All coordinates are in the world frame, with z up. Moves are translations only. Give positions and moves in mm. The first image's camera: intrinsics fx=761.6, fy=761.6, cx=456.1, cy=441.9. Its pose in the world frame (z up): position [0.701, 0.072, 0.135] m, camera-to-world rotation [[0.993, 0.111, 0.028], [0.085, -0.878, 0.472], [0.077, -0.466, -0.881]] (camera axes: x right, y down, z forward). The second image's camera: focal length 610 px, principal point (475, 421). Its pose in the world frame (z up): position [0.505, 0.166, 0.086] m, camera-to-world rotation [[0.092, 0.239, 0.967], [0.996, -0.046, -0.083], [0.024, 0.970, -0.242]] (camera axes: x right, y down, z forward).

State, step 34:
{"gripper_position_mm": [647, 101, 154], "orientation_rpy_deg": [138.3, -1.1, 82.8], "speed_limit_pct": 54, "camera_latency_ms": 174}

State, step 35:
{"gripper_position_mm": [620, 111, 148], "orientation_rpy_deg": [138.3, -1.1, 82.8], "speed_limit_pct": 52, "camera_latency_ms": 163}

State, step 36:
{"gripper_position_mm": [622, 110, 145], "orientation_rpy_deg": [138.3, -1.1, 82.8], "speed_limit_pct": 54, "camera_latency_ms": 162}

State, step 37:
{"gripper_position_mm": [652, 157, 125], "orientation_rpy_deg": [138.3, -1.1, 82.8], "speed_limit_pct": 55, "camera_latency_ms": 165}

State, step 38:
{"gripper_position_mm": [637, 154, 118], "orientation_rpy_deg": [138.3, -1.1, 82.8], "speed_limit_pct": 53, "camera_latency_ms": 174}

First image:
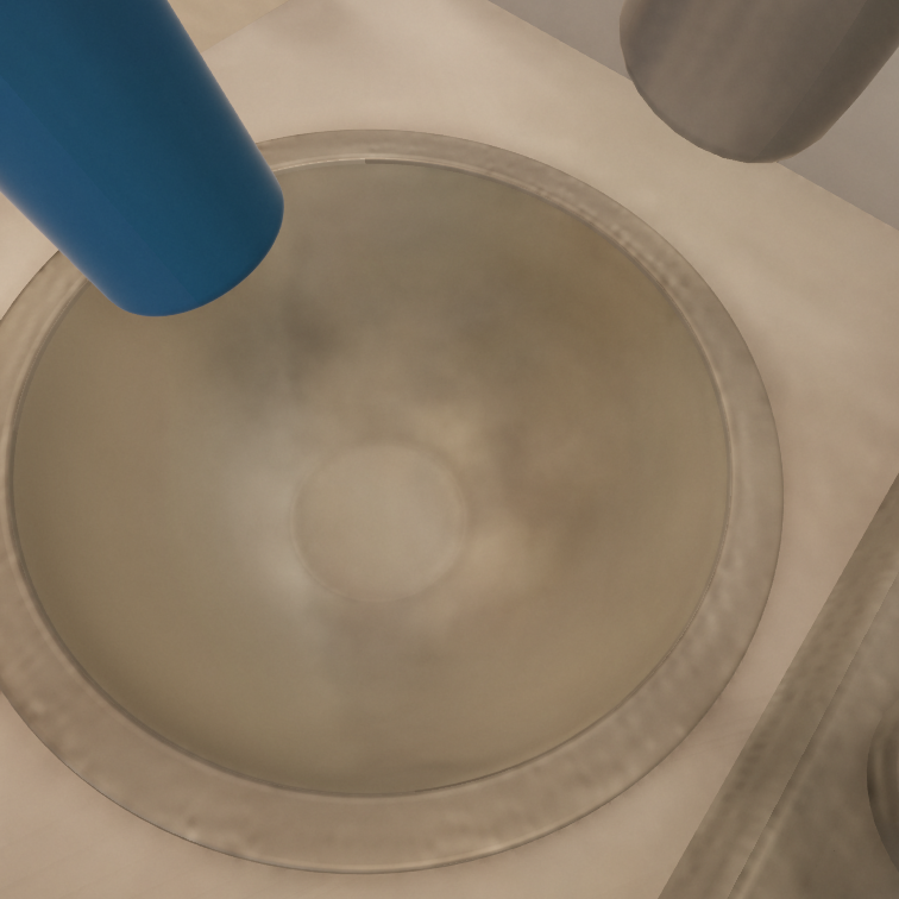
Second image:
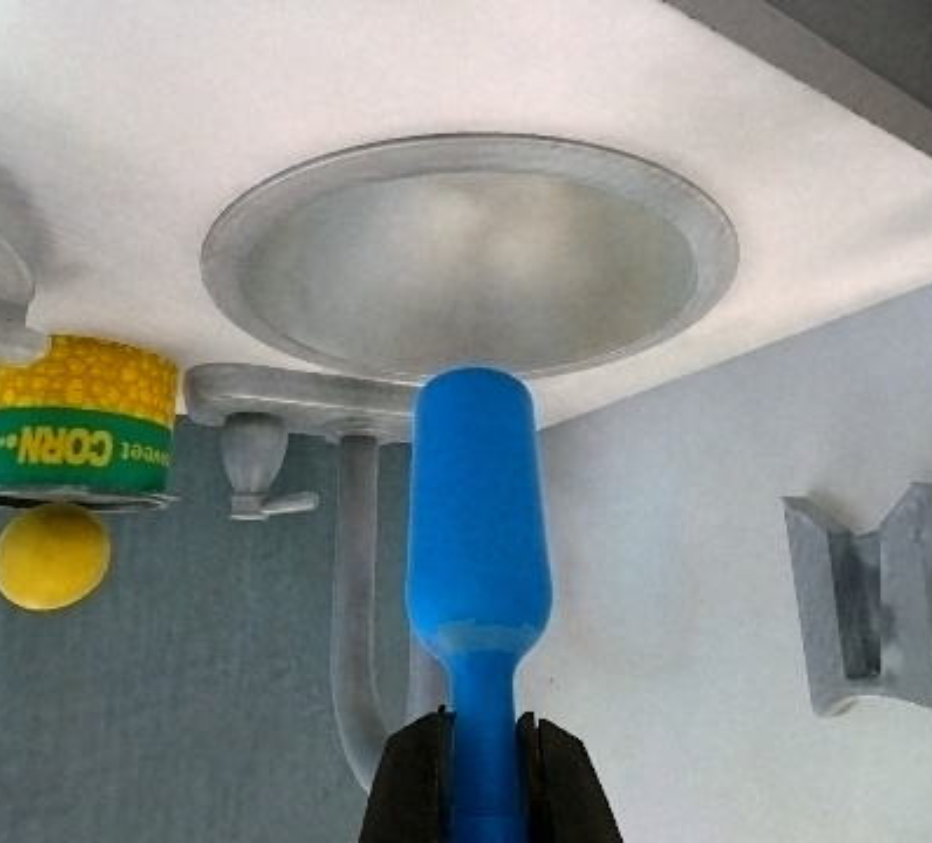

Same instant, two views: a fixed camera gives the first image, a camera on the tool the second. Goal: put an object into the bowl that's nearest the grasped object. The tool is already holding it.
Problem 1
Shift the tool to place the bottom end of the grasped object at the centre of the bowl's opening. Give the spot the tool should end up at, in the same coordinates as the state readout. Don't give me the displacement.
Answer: [666, 151, 79]
